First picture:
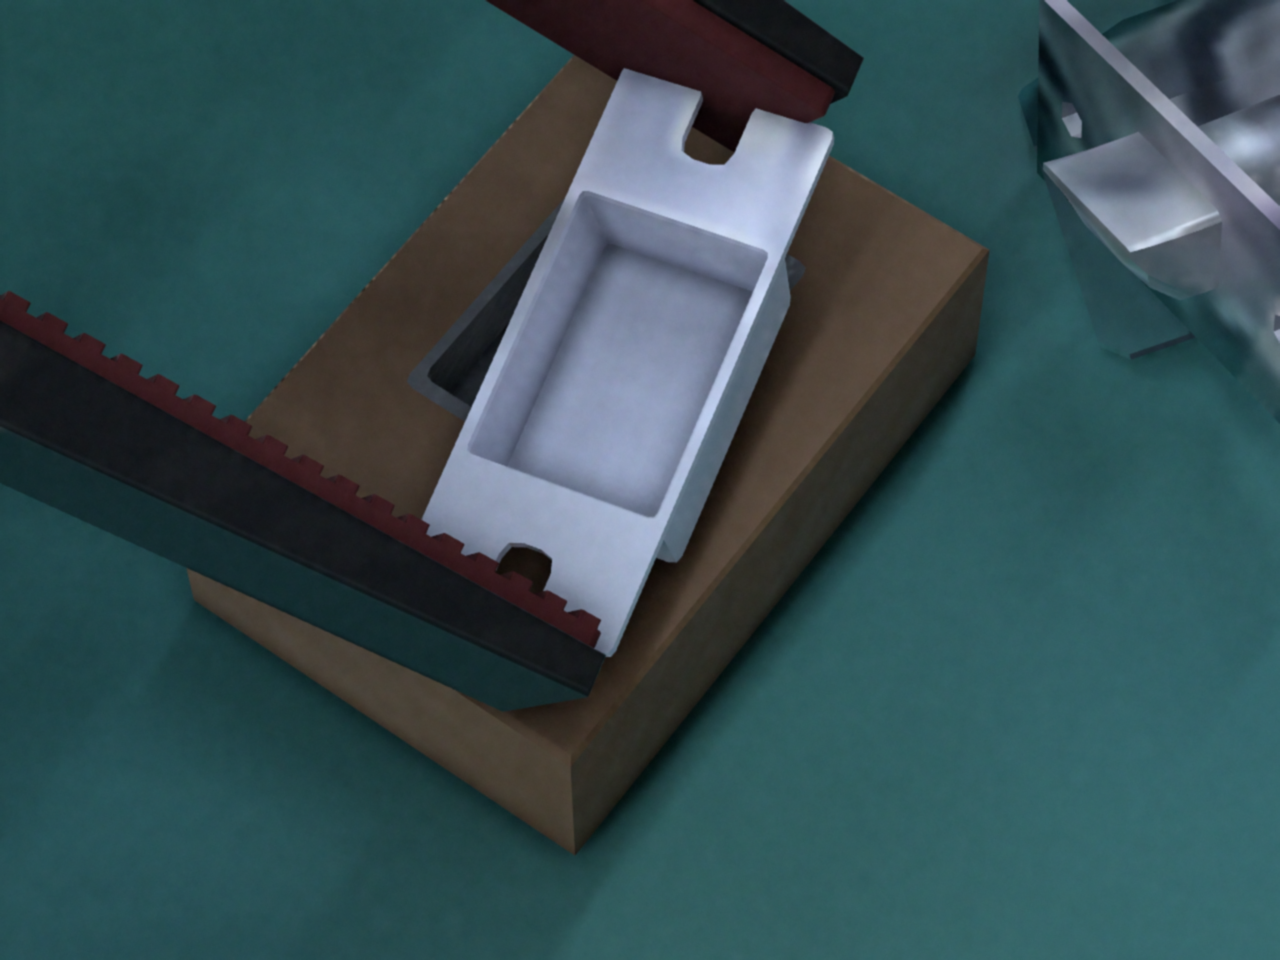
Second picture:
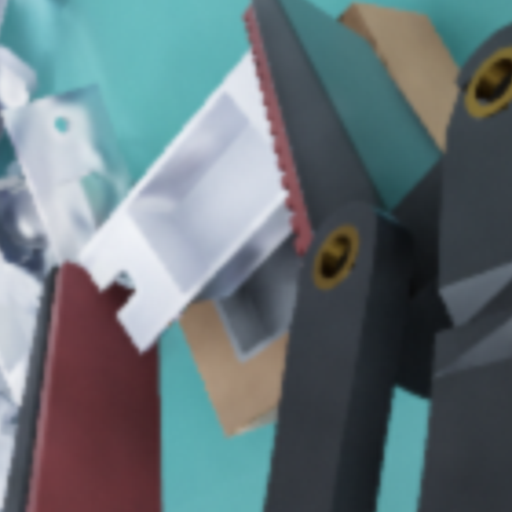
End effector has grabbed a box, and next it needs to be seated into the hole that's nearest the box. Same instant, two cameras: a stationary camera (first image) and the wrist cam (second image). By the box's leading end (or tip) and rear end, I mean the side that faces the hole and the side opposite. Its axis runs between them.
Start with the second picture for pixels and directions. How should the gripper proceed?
Swing the box's rear end 5.0 deg down in the image and 13.4 deg away from the camera, pivoting on its leading end. Roll it 12.0 deg clockwise, as seen from its rear end. Move the box 13.1 mm down in the image and 2.9 mm away from the camera. Then slide it straight in.
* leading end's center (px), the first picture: [640, 397]
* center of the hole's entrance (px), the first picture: [607, 324]
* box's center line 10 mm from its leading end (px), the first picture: [625, 366]
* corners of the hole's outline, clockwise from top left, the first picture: [609, 164], [790, 272], [606, 492], [423, 376]
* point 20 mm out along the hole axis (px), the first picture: [605, 225]
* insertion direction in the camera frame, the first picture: [0.01, 0.49, 0.87]
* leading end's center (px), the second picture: [249, 199]
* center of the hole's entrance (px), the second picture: [267, 264]
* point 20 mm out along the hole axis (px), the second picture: [190, 275]
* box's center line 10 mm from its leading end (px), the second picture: [219, 196]
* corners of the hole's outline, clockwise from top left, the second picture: [198, 251], [293, 164], [349, 278], [243, 355]
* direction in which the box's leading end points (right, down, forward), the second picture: [0.51, 0.04, 0.86]
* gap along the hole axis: 5.8 mm
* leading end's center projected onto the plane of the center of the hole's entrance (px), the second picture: [270, 197]
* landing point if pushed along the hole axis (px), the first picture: [641, 424]
